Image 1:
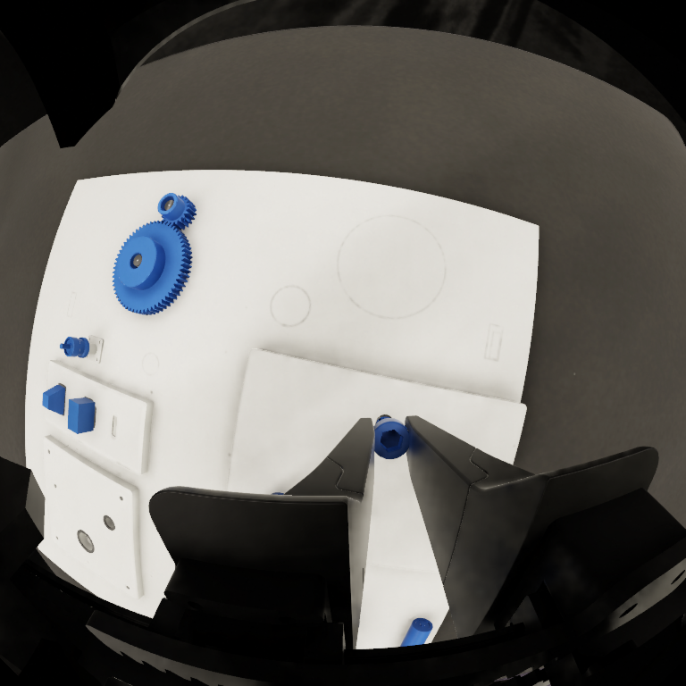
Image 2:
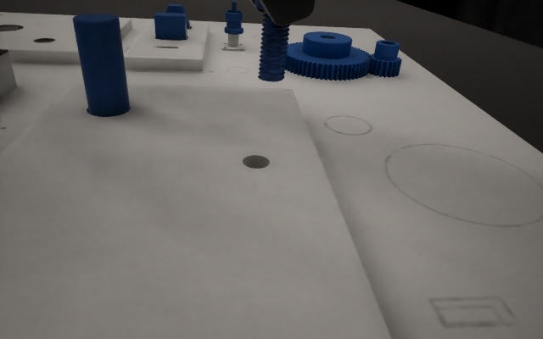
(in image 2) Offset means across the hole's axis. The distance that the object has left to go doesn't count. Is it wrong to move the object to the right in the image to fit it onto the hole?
Yes
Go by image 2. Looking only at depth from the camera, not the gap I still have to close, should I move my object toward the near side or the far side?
Toward the near side.
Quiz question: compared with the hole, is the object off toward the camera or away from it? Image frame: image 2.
Away from it
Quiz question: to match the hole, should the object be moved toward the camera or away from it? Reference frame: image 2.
Toward it
